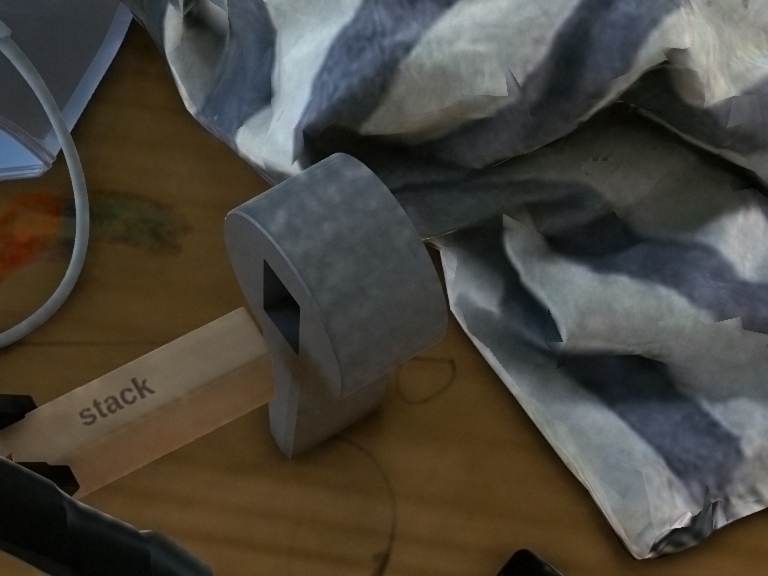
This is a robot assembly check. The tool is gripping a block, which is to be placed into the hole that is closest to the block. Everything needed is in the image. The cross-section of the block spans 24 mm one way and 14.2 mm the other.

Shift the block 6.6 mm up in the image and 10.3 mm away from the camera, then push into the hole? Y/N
No. That move goes the wrong way. Tilt the block's rear end 3° down in the image and 4° toward the camera, pivoting on its leading end. Twist it 2° clockwise, as seen from its rear end. Shift the block 6.6 mm up in the image and 10.3 mm toward the camera. Then slide it straight in.
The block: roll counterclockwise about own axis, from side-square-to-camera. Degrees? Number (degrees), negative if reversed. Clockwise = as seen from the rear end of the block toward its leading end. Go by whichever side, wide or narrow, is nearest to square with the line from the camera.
26
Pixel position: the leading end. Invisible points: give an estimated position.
[260, 352]
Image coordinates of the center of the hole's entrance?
[281, 308]
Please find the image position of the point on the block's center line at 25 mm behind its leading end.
[165, 400]
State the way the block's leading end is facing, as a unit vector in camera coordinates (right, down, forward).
[0.87, -0.44, 0.24]
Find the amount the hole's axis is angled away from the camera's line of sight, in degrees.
75
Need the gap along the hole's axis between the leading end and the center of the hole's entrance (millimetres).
6.9
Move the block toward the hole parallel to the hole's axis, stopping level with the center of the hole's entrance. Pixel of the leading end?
[285, 338]
